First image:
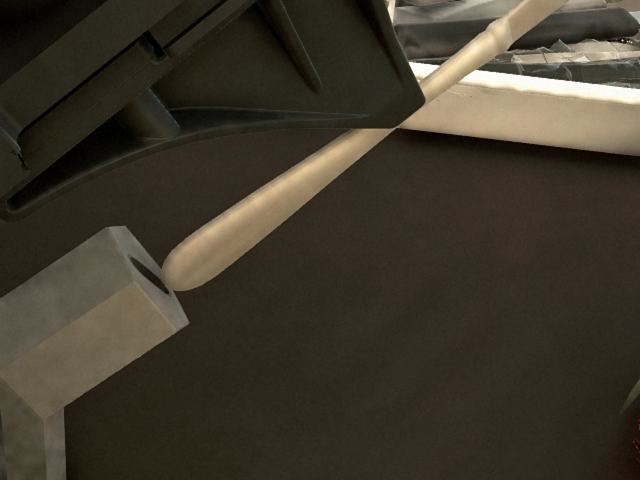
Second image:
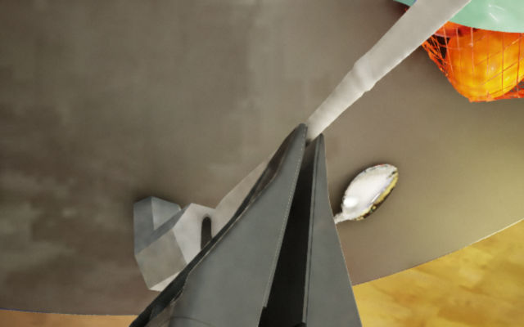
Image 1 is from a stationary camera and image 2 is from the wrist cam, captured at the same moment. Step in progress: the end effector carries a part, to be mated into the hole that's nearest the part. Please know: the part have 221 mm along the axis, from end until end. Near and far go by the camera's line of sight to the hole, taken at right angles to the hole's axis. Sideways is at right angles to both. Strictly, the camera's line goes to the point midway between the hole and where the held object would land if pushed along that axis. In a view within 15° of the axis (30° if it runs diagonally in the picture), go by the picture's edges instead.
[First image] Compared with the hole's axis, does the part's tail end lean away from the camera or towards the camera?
Away

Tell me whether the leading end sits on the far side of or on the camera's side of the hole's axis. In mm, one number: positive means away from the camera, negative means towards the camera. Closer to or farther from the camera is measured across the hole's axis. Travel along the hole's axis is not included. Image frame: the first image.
1.6

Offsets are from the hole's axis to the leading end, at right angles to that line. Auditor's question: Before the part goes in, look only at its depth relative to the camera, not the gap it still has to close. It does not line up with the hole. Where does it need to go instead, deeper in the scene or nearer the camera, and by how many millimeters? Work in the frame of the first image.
Nearer the camera, 1.6 mm

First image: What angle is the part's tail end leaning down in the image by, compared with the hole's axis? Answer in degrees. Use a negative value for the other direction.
-3

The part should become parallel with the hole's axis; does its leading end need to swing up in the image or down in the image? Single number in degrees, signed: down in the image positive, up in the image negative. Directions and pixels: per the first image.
-3
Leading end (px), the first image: [164, 284]
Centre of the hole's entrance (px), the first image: [150, 276]
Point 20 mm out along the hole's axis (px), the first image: [211, 235]
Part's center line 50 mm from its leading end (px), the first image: [312, 175]
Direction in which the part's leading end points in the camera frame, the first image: [-0.80, 0.59, -0.07]
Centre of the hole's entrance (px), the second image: [206, 237]
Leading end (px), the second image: [213, 230]
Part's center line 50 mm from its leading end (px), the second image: [263, 178]
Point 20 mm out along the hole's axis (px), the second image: [228, 223]
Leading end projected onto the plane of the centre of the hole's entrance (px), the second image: [211, 231]
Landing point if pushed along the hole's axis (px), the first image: [159, 287]

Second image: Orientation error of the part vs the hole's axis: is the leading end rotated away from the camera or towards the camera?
Away
